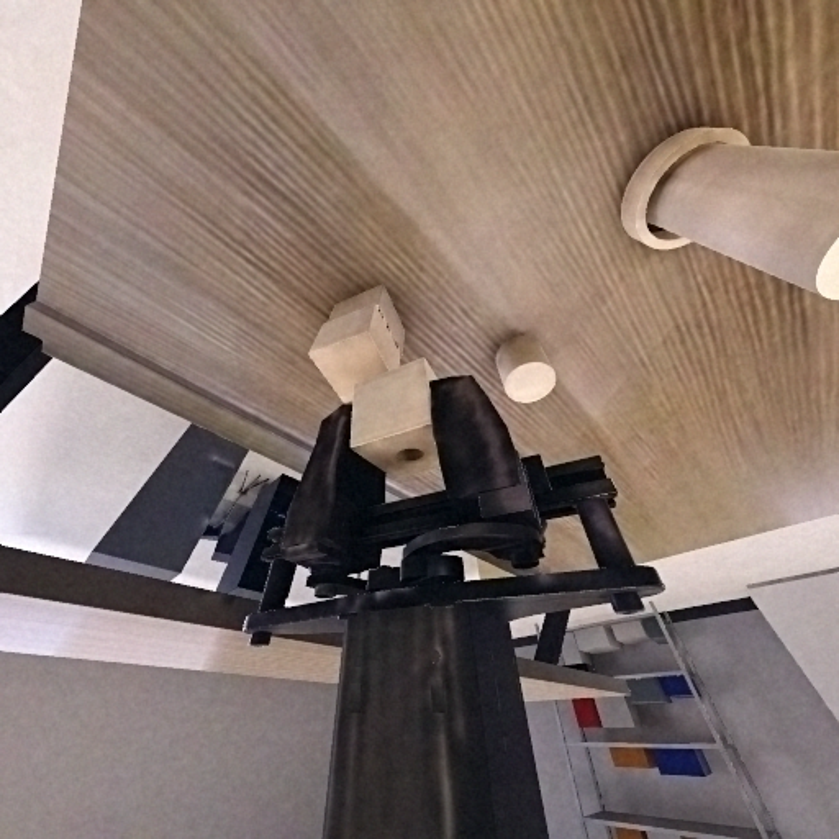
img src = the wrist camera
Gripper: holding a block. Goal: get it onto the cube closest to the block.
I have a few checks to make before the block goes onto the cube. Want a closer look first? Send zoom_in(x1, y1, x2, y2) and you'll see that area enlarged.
zoom_in(240, 160, 610, 530)
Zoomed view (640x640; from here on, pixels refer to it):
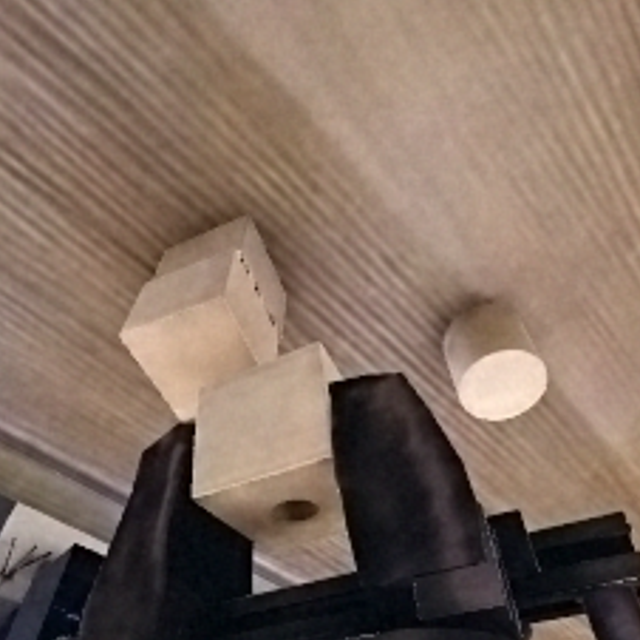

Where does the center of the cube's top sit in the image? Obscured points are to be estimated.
(199, 365)

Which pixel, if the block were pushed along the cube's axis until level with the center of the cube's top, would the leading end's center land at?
(290, 354)

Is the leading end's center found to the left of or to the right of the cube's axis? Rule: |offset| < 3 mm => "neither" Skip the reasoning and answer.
Right

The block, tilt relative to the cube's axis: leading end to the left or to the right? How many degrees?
Left, 7.1°

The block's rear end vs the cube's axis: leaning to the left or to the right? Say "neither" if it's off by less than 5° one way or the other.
Right

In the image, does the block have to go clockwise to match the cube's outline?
Yes.

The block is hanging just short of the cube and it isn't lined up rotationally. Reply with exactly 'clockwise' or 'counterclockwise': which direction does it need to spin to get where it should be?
clockwise

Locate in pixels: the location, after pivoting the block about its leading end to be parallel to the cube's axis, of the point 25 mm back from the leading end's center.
(282, 485)

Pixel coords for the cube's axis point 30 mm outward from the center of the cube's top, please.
(178, 445)

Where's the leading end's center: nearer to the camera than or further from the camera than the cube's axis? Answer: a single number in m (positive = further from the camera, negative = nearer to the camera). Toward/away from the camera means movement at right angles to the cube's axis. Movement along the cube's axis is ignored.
-0.0087

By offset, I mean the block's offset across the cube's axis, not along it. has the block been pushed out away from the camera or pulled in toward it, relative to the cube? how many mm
pulled in toward the camera, 8.7 mm

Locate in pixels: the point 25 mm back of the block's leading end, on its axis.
(293, 501)

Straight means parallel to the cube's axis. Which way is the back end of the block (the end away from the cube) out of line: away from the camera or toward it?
Away from the camera

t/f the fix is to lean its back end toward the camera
true

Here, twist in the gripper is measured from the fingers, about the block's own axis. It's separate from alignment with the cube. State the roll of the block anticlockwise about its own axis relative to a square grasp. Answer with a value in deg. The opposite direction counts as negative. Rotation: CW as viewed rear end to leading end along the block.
0.9
